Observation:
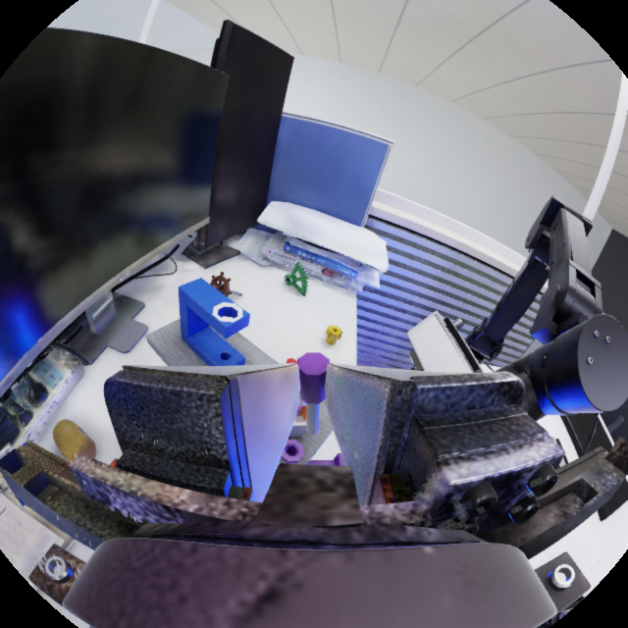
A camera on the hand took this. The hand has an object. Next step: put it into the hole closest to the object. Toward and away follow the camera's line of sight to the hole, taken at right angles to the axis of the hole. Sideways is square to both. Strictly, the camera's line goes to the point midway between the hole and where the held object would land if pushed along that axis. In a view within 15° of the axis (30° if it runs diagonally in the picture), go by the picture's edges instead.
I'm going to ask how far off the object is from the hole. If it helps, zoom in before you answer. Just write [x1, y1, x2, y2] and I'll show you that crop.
[250, 400, 350, 500]
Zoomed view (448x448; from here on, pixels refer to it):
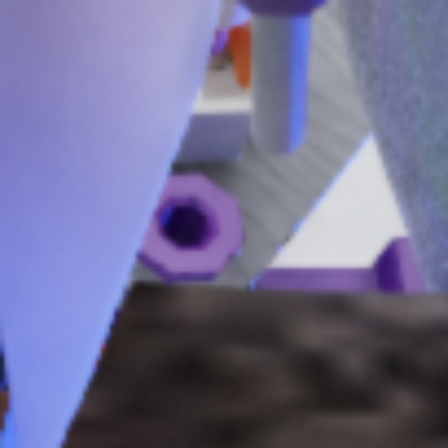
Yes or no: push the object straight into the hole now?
No. Tilt the object's top 12.8° right and 6.1° farther from the camera, pivoting on its bottom. Move the object 6 mm left and 1 mm farther from the camera. Then push it straight in.
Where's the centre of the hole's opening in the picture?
x=187, y=222
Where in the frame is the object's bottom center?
x=278, y=143
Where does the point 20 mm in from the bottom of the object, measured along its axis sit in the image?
x=279, y=68
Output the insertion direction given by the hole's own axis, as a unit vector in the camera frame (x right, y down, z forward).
[-0.26, 0.77, 0.58]
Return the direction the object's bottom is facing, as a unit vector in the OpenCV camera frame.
[-0.01, 0.80, 0.61]
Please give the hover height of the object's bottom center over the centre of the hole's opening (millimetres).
37
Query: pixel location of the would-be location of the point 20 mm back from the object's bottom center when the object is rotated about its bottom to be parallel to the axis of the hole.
x=319, y=69
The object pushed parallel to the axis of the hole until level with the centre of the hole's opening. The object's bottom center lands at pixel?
x=218, y=246
